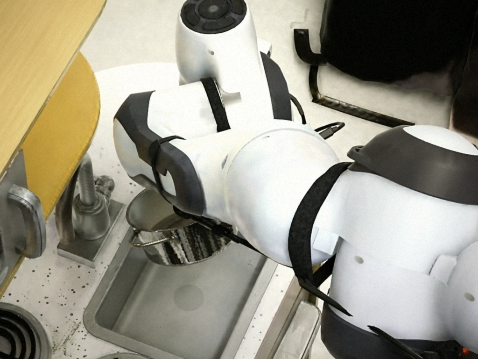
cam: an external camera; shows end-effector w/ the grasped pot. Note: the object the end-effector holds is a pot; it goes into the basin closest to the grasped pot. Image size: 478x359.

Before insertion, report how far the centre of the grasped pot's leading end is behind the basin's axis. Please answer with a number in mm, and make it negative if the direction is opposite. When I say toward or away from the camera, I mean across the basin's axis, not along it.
8
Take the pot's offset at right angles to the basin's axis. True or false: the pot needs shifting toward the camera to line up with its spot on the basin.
True
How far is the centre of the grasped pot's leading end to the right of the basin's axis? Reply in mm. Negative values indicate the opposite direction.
4
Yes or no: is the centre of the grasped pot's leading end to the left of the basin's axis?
No
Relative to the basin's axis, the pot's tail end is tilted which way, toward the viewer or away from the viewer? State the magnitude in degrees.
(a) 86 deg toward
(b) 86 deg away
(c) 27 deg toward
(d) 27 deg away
d
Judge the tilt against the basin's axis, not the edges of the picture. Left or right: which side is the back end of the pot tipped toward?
Left
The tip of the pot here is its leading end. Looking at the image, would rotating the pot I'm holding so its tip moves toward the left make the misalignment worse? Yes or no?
No
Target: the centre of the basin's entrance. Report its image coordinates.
(190, 270)
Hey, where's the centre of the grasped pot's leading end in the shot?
(194, 242)
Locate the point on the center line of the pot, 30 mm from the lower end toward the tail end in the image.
(186, 221)
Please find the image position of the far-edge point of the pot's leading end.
(200, 219)
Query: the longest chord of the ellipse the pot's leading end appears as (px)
87 px
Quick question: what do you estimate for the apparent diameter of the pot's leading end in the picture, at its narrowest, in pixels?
42 px
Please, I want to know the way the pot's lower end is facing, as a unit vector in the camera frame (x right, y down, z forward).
[0.29, 0.84, 0.46]
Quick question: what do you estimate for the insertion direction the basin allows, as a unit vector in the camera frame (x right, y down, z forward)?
[-0.03, 0.56, 0.83]
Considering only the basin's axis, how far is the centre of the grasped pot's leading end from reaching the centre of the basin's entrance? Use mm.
50 mm
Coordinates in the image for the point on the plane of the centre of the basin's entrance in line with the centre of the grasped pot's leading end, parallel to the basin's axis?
(193, 264)
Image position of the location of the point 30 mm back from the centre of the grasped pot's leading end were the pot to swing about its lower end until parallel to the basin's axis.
(194, 229)
